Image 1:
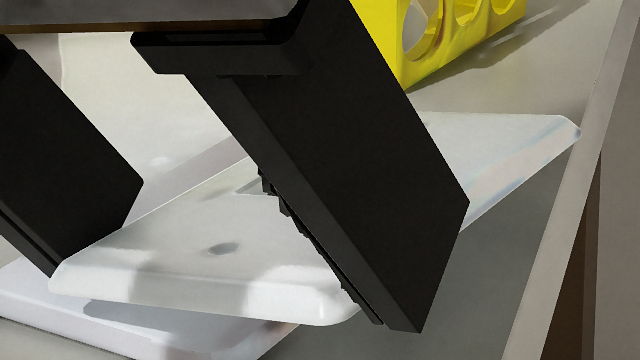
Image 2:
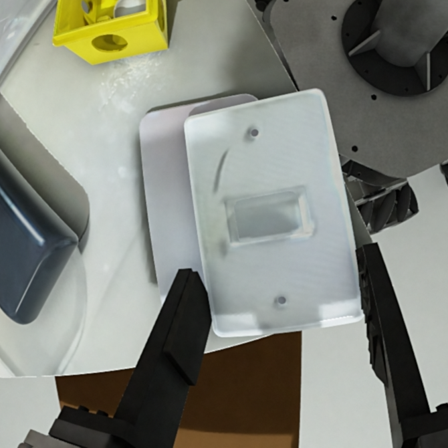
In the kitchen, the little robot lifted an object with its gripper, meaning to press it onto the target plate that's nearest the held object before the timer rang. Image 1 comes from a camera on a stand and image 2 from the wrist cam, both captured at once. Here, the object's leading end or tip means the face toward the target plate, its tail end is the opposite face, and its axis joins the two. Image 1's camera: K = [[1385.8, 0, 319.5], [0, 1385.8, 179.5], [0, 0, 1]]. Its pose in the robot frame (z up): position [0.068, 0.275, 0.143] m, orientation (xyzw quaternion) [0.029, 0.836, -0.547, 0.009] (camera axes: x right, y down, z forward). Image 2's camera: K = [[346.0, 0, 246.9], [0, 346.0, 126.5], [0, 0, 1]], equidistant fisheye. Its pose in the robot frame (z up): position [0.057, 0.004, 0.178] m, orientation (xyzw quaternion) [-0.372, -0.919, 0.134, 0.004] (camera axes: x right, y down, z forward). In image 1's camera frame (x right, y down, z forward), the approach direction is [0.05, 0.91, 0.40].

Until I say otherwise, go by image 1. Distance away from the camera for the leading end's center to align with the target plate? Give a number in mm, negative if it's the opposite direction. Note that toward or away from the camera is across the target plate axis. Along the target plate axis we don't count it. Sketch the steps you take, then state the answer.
Leading end at (334,209), target plate at (246,212)
Gap along the axis ≈ 10.3 mm
Pushed straight on, it lands at (336,251)
Its miss has a component of 44.4 px nearer to the camera
Scale that way ≈ 1.9 px/mm
Offset = 44.4 / 1.9 = 23.4 mm
So: 23.4
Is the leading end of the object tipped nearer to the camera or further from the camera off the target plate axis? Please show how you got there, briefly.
Leading end at (334,209)
10 mm back along its center line: (326,165)
If it were straight, that would be at (332,166)
The difference has a component of 1.9 px further from the camera
At about 1.83 px/mm, that's 1.9 / 1.83 = 1.0 mm
Its tail end leans asin(1.0 / 10) = 6° that way, so its leading end points nearer to the camera
So: nearer
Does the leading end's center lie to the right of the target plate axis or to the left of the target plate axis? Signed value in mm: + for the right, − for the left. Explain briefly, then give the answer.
Leading end at (334,209), target plate at (246,212)
Gap along the axis ≈ 10.3 mm
Pushed straight on, it lands at (336,251)
Its miss has a component of 87.2 px to the right
Scale that way ≈ 4.39 px/mm
Offset = 87.2 / 4.39 = 19.9 mm
So: 19.9
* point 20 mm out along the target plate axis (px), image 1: (240,133)
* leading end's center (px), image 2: (269,216)
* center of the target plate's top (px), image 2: (209,209)
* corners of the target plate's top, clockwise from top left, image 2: (137,113), (256,90), (294,310), (164,323)
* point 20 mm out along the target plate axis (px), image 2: (200,208)
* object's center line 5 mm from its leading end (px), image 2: (268,216)
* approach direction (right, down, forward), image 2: [0.09, 0.25, 0.96]
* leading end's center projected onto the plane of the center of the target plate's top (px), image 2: (270,216)
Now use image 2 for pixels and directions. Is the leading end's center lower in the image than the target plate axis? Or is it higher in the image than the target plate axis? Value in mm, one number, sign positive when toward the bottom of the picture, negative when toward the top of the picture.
3.1
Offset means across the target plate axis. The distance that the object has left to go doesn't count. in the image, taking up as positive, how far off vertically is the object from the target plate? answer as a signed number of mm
-3.1 mm
